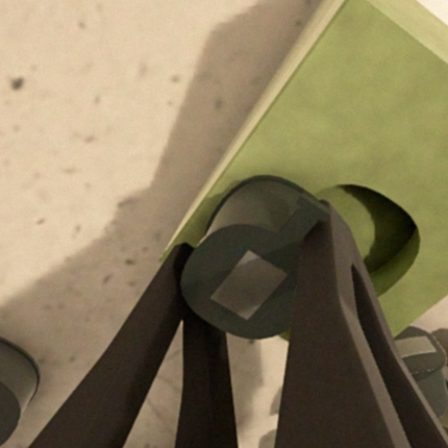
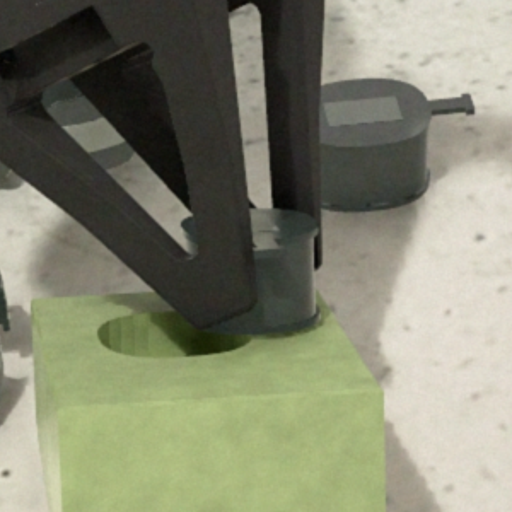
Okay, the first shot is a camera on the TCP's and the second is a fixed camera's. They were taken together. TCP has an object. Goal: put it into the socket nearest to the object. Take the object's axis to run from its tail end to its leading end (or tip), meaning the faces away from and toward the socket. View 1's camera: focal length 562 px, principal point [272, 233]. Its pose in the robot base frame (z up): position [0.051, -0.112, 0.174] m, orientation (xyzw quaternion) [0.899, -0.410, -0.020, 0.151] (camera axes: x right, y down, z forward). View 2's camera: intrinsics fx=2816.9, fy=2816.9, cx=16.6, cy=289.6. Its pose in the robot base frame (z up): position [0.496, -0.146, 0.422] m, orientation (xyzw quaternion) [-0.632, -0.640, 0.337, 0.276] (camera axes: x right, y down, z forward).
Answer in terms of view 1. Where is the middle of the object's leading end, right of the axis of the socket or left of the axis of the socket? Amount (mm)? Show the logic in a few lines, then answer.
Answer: Leading end at [267, 233], socket at [343, 250]
Gap along the axis ≈ 0.4 mm
Pushed straight in, it lands at [267, 232]
Its miss has a component of 78.1 px left
Scale that way ≈ 4.04 px/mm
Offset = 78.1 / 4.04 = 19.3 mm
Final answer: Left, 19.3 mm

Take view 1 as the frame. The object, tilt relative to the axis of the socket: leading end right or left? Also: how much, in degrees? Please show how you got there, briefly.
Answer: Leading end at [267, 233]
20 mm back along its center line: [248, 285]
If it were straight, that would be at [249, 284]
The difference has a component of 0.9 px left
At about 4.53 px/mm, that's 0.9 / 4.53 = 0.2 mm
Its tail end leans asin(0.2 / 20) = 1° that way, so its leading end points right
Final answer: Right, 1 degree
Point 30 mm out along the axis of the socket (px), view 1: [330, 336]
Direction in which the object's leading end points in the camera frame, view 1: [0.21, -0.58, 0.79]
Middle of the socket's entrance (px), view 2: [174, 333]
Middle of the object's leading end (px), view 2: [251, 316]
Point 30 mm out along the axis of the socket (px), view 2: [169, 194]
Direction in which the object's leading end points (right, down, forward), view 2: [0.05, 0.97, 0.22]
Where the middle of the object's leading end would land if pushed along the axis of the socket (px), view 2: [252, 318]
